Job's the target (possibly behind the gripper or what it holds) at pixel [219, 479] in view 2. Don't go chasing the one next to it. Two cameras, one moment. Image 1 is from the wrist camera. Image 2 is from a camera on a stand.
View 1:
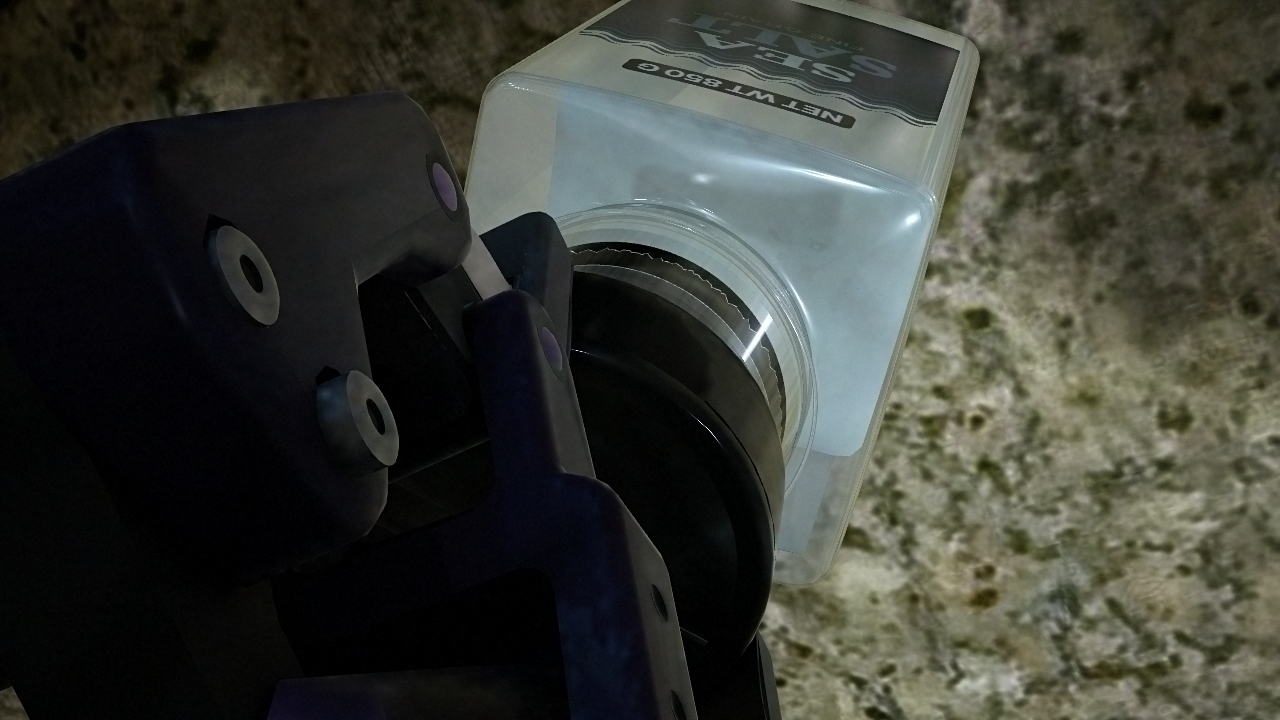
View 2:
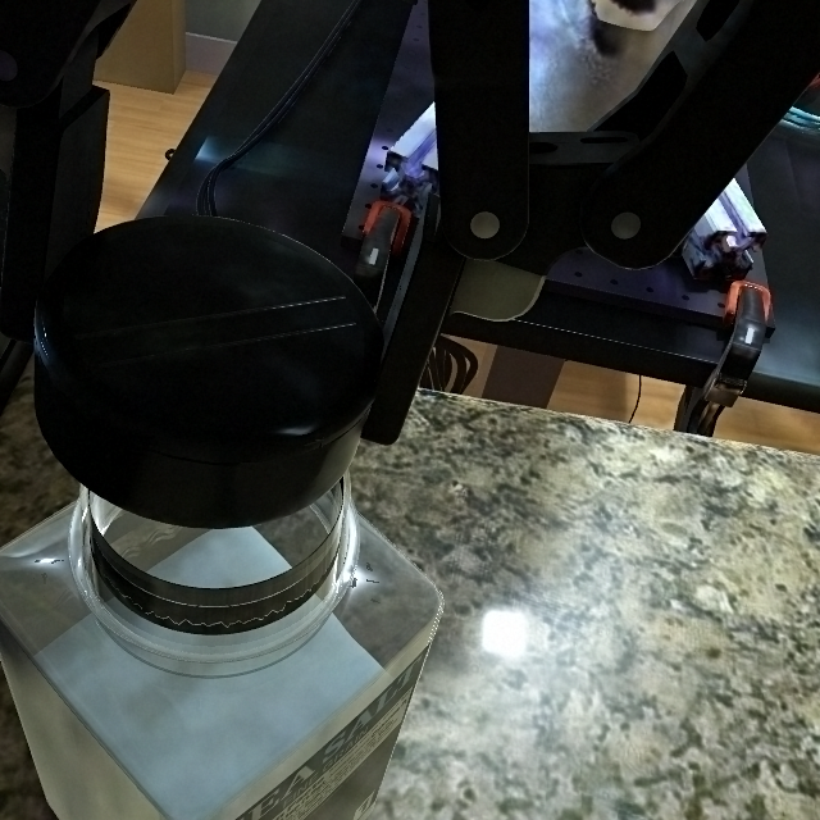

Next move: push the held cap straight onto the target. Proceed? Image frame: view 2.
Not yet. Tilt the held cap's rear end 7° left, pivoting on its leading end. Shift the held cap 2.6 mm right and 3.6 mm towards the camera. Then slide it straight on.
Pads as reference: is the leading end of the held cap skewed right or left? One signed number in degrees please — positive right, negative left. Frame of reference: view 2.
0
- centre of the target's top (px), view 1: [598, 438]
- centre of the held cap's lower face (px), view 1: [568, 465]
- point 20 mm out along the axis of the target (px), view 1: [554, 503]
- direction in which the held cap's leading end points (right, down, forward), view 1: [0.16, -0.45, 0.88]
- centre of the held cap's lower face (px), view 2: [204, 400]
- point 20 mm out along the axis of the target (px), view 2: [220, 406]
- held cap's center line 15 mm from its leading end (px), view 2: [216, 337]
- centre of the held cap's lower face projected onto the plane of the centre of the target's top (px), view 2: [205, 464]
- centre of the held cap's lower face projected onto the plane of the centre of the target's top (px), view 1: [605, 410]
